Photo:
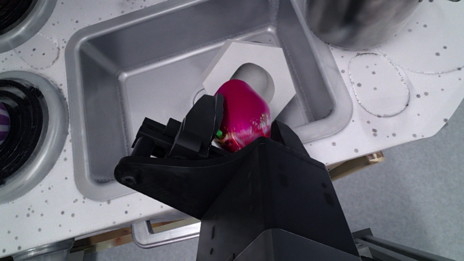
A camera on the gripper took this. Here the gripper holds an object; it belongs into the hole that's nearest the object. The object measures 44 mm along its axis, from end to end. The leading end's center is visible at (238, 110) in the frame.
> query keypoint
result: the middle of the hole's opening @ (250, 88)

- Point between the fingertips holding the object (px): (240, 123)
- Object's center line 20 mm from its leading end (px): (239, 126)
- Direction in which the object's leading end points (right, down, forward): [0.00, -0.54, 0.84]
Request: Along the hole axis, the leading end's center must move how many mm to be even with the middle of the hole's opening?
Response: Unclear from this far: probably 48 to 73 mm. A closer look would settle it.
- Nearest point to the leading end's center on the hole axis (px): (269, 111)
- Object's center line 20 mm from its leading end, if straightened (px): (244, 121)
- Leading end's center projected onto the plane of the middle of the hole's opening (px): (227, 87)
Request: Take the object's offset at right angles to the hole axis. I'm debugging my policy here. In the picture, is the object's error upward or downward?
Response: Upward
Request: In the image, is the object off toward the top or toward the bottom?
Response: Top
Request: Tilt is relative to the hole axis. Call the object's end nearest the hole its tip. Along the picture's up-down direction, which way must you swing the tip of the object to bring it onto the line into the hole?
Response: Downward
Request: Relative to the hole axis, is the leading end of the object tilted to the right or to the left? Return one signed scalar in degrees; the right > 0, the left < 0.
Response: 8
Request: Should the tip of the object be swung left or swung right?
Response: It should be swung left.
